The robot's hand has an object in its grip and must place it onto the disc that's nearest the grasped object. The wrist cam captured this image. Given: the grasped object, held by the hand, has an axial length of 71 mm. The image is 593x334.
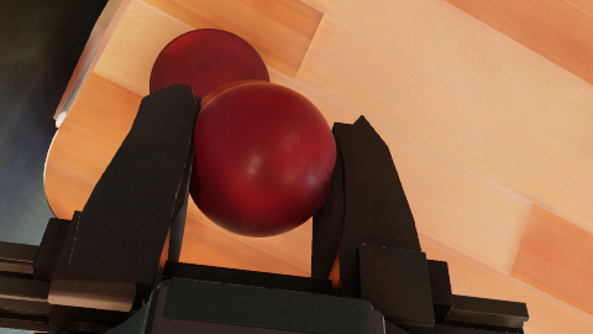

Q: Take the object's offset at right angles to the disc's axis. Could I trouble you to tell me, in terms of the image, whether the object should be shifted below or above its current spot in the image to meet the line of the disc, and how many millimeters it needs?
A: Above, 24.7 mm
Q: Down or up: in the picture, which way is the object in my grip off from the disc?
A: down
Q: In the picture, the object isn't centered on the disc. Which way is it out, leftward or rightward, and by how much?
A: Rightward, 6.0 mm
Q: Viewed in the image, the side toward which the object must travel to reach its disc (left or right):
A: Left
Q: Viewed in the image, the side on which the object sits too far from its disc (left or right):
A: Right
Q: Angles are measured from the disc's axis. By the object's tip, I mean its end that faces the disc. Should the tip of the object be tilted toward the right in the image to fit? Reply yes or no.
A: no
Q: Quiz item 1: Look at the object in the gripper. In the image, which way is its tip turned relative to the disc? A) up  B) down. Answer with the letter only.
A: A
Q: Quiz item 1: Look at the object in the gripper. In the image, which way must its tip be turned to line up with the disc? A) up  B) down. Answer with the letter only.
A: B
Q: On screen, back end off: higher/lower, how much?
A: Lower, 9°
